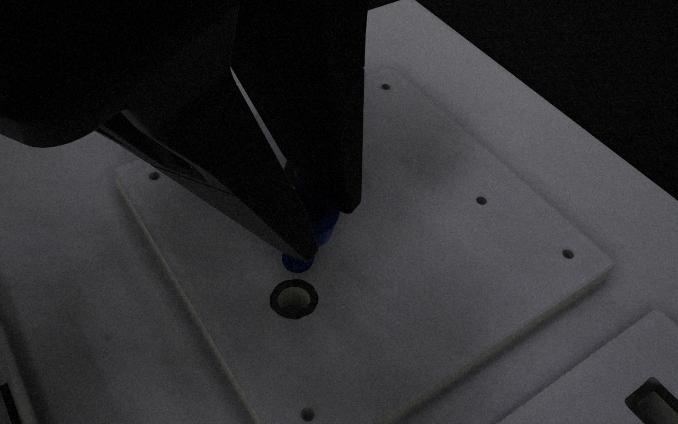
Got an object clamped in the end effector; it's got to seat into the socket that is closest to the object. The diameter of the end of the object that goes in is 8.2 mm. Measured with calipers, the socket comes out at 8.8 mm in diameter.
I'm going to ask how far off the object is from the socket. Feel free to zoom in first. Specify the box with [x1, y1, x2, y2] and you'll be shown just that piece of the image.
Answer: [200, 160, 430, 390]
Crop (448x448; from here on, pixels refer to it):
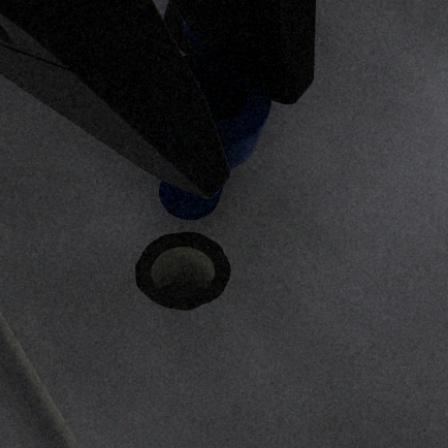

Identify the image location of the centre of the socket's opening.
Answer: (183, 269)

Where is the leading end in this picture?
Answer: (189, 193)

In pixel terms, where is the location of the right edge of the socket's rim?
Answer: (215, 269)

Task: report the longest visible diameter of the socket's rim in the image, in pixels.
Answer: 64 px

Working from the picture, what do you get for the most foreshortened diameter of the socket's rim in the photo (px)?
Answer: 54 px

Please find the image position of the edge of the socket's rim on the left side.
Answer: (150, 269)

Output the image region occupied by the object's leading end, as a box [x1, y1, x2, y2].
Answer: [158, 165, 219, 221]

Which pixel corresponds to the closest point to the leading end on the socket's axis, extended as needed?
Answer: (183, 232)

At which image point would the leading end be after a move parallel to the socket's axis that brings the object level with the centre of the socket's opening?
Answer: (188, 230)

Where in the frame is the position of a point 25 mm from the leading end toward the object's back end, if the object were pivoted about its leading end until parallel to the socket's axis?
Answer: (191, 70)

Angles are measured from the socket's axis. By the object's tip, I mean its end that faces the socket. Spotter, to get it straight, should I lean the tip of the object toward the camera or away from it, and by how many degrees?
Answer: Toward the camera, 12°

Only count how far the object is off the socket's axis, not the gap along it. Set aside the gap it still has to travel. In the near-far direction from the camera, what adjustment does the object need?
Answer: Move it nearer the camera.

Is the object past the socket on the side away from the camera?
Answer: Yes

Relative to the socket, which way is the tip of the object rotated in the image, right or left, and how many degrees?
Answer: Left, 6 degrees
